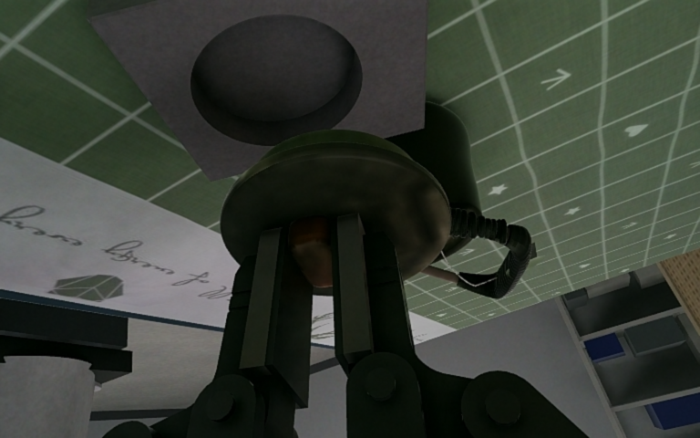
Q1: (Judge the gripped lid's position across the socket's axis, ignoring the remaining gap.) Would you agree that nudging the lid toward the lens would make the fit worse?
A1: Yes
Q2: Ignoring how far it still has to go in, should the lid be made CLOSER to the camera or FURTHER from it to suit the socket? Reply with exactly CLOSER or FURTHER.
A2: FURTHER
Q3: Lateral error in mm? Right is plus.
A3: 10.3 mm
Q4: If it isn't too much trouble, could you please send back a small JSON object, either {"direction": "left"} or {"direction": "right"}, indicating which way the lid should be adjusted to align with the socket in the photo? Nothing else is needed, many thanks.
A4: {"direction": "left"}
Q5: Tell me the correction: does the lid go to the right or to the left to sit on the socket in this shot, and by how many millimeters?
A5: To the left, 10.3 millimeters
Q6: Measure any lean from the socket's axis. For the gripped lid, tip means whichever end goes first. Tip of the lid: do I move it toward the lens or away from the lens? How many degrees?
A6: Toward the lens, 12°
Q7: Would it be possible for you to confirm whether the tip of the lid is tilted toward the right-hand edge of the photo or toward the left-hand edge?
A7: It is tilted toward the right-hand edge.
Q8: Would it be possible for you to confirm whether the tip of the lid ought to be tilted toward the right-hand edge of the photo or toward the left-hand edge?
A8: It ought to be tilted toward the left-hand edge.
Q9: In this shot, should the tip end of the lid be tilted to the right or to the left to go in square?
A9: It should be tilted to the left.
